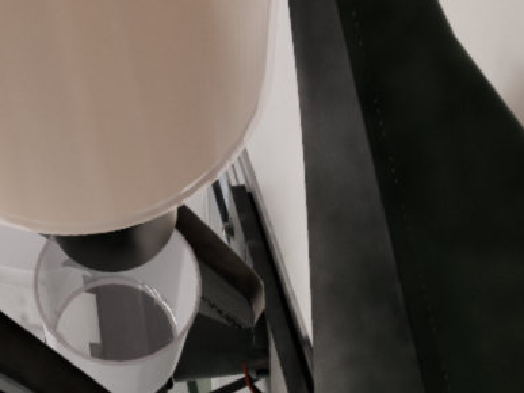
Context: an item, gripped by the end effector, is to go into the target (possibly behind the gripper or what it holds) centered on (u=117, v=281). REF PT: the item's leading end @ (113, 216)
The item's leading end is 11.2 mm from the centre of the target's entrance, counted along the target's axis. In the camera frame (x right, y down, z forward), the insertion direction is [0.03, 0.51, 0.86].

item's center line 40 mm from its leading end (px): (78, 53)
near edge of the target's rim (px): (113, 361)
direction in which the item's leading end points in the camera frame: [0.13, 0.50, 0.86]
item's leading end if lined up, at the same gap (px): (118, 250)
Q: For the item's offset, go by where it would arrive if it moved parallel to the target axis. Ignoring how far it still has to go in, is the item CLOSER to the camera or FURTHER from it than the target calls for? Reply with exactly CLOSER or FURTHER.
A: FURTHER
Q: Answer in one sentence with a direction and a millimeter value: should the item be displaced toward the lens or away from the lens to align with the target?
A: It should be displaced 4.6 mm toward the lens.
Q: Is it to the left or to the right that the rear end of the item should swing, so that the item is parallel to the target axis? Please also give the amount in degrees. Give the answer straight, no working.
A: right, 6°
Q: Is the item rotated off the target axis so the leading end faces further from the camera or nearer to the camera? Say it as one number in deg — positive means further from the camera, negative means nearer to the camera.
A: 1
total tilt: 6°
